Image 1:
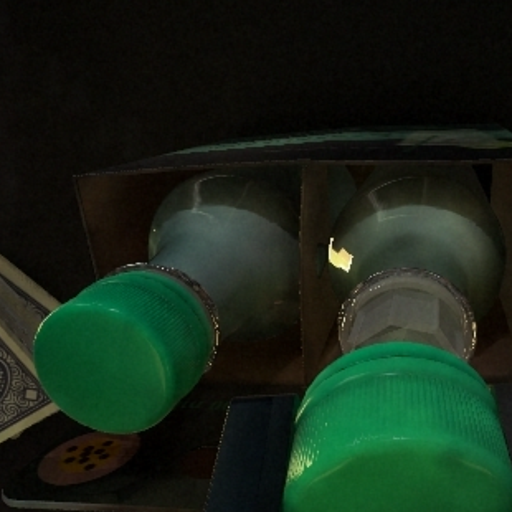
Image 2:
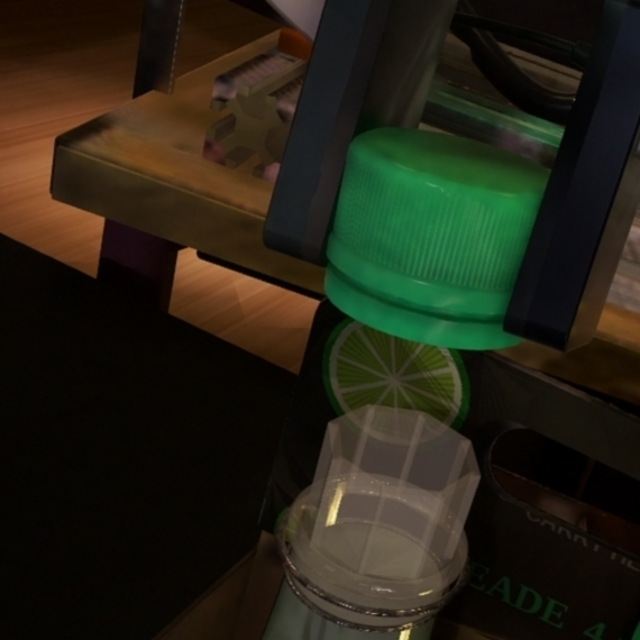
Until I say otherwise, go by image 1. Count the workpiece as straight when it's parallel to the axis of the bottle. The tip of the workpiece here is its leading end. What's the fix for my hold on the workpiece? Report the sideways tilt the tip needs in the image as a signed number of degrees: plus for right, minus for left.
6°
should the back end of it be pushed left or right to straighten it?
left
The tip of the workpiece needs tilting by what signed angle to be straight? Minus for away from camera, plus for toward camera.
-4°
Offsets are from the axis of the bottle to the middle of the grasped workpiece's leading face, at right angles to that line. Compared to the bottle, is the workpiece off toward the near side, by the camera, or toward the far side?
Toward the near side, 4 mm.
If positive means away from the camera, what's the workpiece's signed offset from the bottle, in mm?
-4 mm
